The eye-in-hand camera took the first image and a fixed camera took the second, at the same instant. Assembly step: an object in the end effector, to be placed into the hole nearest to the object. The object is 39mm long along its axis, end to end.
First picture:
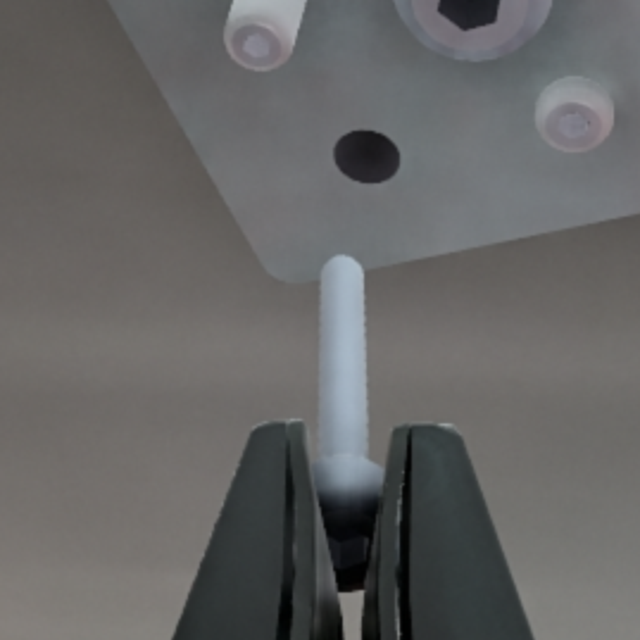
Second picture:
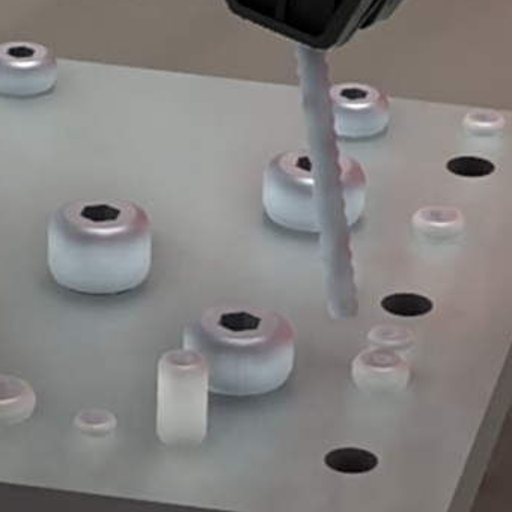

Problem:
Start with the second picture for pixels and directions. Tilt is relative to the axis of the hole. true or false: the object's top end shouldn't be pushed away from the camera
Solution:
true
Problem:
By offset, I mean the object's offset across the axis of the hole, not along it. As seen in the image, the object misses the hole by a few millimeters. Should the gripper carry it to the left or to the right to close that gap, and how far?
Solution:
To the right, 1.5 mm
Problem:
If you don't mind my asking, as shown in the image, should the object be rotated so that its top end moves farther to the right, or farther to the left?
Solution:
Its top end should move 10° farther to the right.
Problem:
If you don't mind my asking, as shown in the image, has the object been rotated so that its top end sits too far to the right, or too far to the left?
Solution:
Its top end sits 10° too far to the left.
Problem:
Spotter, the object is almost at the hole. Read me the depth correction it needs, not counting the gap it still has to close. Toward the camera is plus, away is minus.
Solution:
+1.4 mm
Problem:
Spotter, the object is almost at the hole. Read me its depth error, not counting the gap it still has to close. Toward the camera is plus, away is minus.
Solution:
-1.4 mm
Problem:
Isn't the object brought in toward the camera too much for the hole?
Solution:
No
